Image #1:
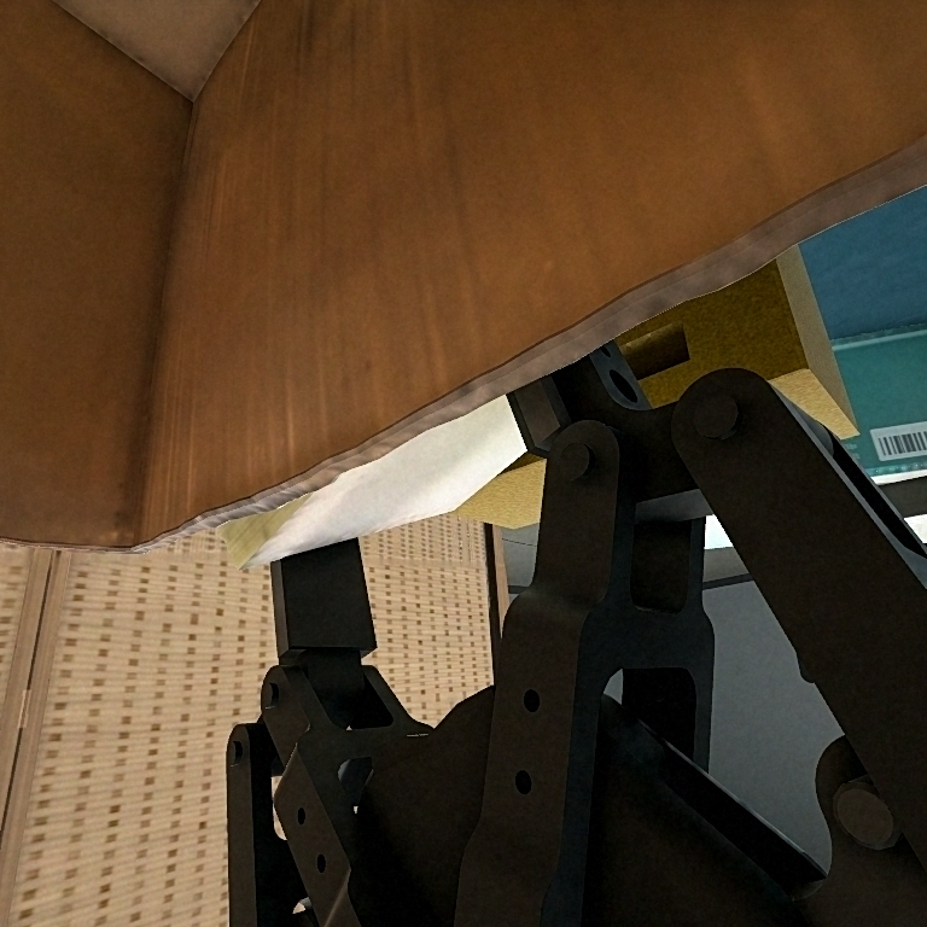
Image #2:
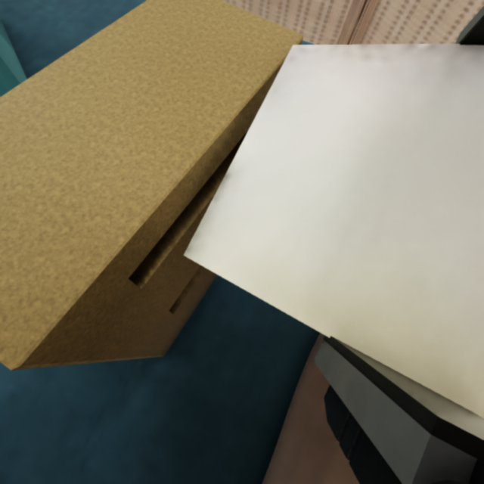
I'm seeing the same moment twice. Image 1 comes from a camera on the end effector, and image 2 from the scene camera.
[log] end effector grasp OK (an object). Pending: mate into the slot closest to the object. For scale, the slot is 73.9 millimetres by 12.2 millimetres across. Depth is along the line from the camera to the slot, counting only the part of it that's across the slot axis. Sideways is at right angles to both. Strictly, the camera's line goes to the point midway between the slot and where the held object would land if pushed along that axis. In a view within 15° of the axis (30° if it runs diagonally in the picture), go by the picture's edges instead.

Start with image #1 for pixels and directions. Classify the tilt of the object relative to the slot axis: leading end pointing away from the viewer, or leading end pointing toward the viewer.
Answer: away

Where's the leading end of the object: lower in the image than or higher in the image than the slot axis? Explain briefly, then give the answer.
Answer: Leading end at (521, 431), slot at (564, 390)
Gap along the axis ≈ 7.3 mm
Pushed straight in, it lands at (536, 437)
Its miss has a component of 54.9 px toward the bottom of the picture
Scale that way ≈ 3.39 px/mm
Offset = 54.9 / 3.39 = 16.2 mm
=> lower

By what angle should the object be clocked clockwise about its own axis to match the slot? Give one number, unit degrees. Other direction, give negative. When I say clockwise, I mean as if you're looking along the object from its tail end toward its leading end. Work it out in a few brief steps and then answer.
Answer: Across its leading end, its midline runs from (512, 416) to (531, 446)
Matched to the slot, that would run from (516, 413) to (527, 449)
So it's rolled about 18° anticlockwise
=> 18

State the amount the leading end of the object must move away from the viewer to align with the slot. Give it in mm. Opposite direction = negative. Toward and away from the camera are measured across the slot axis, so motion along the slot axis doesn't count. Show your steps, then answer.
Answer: Image #1: leading end at (521, 431), slot at (564, 390)
Image #2: leading end at (247, 155), slot at (207, 192)
Let g be the gap along the axis, d the offset away from image #1's camera, and s the offset downward in image #1
s ≈ 16.2 mm
In image #1 it looks 4.8 mm out along the axis: 0.63 g + 0.77 d - 0.06 s = 4.8
In image #2 it looks 5.4 mm out along the axis: 0.94 g + 0.32 d - 0.12 s = 5.4
Solving: g = 7.3 mm, d = 1.5 mm
=> -1.5

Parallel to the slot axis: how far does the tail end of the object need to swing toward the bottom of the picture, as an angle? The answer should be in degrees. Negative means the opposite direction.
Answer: -13

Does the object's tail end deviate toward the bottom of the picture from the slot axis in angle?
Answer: yes

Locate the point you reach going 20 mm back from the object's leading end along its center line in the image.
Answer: (483, 435)

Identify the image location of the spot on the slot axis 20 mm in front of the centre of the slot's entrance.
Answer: (523, 367)

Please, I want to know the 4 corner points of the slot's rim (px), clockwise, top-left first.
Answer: (470, 413), (681, 318), (690, 359), (472, 447)

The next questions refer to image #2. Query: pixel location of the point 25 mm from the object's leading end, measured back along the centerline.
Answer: (325, 175)

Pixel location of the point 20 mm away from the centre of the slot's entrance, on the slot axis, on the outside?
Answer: (259, 220)

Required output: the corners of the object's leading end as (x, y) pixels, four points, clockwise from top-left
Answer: (292, 44), (298, 75), (202, 263), (182, 255)

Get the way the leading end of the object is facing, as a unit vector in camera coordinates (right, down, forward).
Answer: [-0.82, -0.36, 0.45]

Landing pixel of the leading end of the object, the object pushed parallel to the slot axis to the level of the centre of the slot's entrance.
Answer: (226, 145)

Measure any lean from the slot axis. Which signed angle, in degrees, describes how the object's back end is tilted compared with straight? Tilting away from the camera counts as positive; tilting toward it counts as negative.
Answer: -17°

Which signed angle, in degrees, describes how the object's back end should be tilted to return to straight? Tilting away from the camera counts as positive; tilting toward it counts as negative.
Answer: +17°
